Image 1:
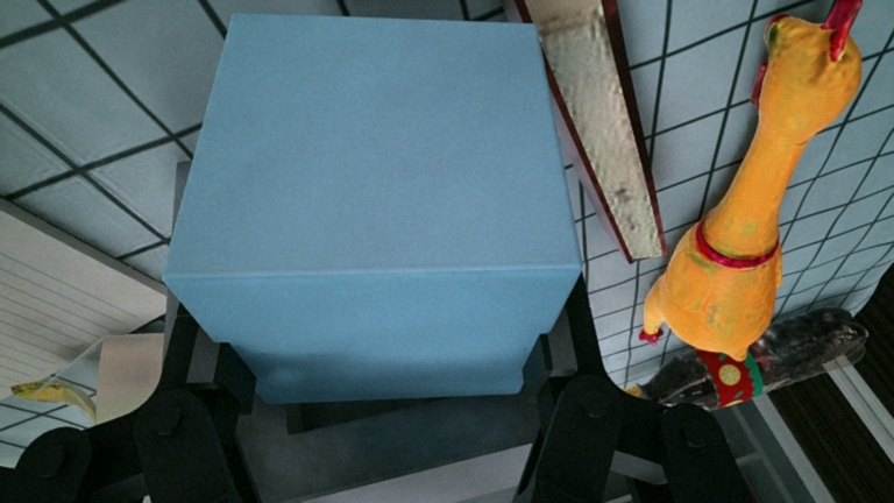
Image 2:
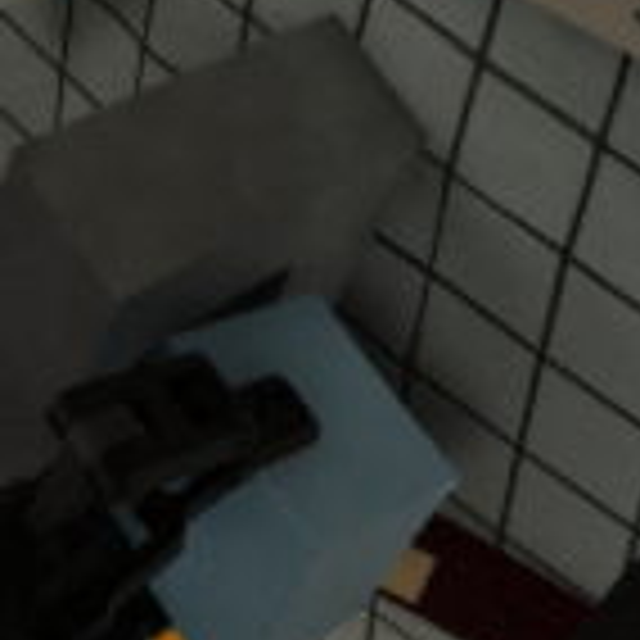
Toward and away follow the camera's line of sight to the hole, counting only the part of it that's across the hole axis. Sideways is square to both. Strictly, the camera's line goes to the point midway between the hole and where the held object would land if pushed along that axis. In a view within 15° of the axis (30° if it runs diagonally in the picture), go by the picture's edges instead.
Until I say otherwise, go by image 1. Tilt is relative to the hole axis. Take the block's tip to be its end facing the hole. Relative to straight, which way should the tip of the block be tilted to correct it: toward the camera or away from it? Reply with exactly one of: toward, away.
toward
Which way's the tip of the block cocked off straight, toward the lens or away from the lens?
Away
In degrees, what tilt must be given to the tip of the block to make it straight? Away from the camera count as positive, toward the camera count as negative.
-4°
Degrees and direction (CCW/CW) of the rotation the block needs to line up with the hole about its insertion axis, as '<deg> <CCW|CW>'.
11 CCW
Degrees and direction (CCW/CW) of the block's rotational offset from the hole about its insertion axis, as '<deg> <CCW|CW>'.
11 CW
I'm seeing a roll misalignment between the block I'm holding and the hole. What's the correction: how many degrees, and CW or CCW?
11° CCW
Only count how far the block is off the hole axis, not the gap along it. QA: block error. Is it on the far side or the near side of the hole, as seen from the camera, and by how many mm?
Far side, 0.9 mm
